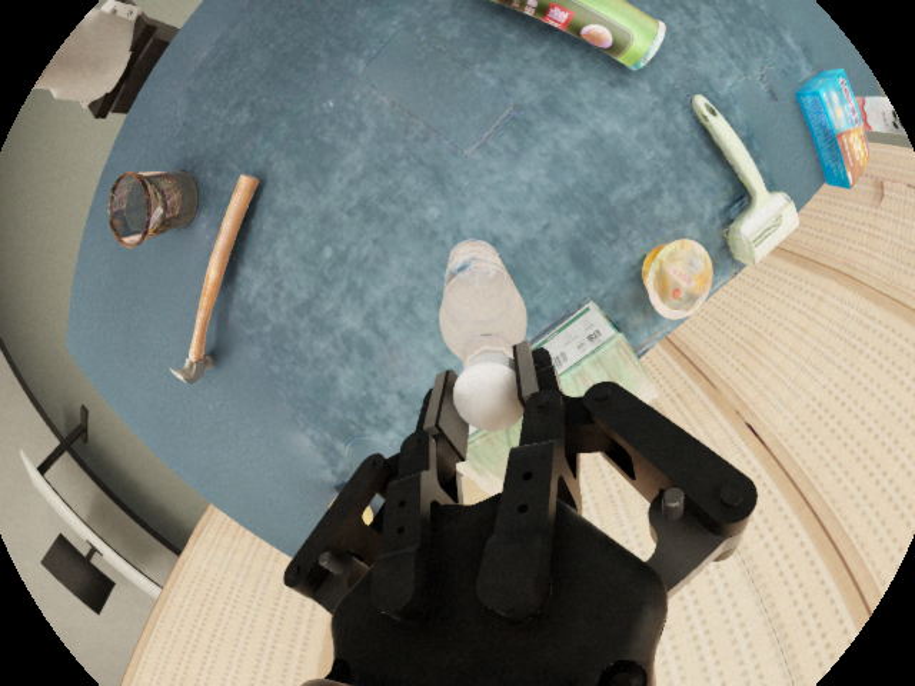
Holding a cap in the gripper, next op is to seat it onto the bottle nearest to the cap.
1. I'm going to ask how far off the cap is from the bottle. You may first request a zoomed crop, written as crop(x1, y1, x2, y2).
crop(420, 300, 570, 450)
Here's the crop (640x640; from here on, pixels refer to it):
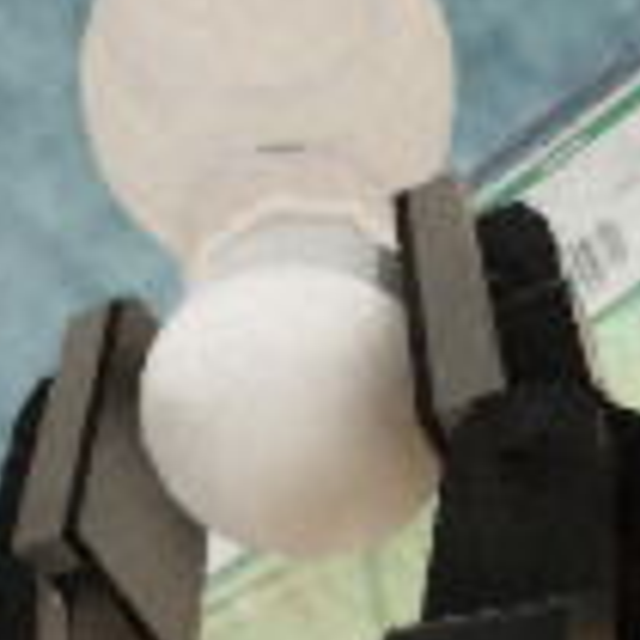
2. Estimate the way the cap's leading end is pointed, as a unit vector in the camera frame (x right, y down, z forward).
[0.22, -0.25, 0.94]
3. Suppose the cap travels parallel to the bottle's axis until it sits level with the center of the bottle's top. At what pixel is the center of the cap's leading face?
(307, 326)
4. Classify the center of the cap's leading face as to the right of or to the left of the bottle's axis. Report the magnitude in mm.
0.2 mm right
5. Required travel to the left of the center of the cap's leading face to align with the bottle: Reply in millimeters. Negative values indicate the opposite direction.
0.2
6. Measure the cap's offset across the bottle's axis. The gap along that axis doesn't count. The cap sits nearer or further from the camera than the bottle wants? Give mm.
Further, 3.8 mm.
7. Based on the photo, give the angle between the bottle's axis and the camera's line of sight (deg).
30.6
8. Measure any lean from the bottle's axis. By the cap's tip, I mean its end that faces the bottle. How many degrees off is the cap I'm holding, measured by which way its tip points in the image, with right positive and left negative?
9.8°
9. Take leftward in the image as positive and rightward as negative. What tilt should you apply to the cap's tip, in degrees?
9.8°
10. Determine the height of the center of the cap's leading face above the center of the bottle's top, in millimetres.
8.1
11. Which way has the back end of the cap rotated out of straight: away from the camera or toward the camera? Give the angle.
Toward the camera, 12.9°
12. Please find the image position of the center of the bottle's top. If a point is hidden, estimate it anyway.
(300, 297)
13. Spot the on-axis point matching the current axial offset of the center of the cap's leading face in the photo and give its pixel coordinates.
(306, 337)
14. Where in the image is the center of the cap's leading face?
(313, 367)
